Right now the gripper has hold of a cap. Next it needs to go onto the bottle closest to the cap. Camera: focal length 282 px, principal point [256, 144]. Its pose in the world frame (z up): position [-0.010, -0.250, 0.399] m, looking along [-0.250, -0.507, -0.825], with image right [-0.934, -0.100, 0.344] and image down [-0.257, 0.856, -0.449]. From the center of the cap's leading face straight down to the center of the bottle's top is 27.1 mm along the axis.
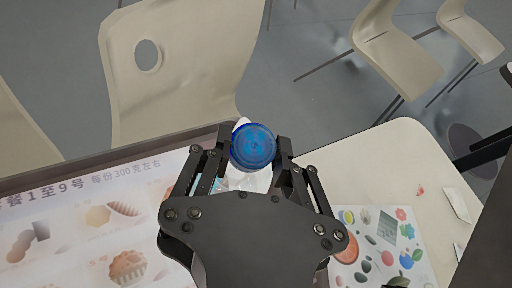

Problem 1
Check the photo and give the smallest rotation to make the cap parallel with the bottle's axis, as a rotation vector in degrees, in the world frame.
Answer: [16, -4, 0]
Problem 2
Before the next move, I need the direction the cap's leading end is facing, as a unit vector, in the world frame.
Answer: [-0.07, -0.27, -0.96]
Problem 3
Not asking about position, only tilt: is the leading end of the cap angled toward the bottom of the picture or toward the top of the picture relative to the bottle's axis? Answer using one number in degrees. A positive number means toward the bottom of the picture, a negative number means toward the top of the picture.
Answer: -15
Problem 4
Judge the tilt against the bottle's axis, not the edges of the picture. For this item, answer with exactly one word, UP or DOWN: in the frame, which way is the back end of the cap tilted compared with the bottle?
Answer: DOWN
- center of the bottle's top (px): [236, 165]
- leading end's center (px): [248, 150]
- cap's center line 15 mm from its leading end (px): [253, 145]
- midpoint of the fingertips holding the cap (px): [252, 136]
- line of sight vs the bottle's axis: 29°
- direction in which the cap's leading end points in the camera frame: [-0.24, 0.22, 0.95]
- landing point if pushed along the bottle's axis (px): [237, 165]
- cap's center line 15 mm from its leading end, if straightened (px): [255, 140]
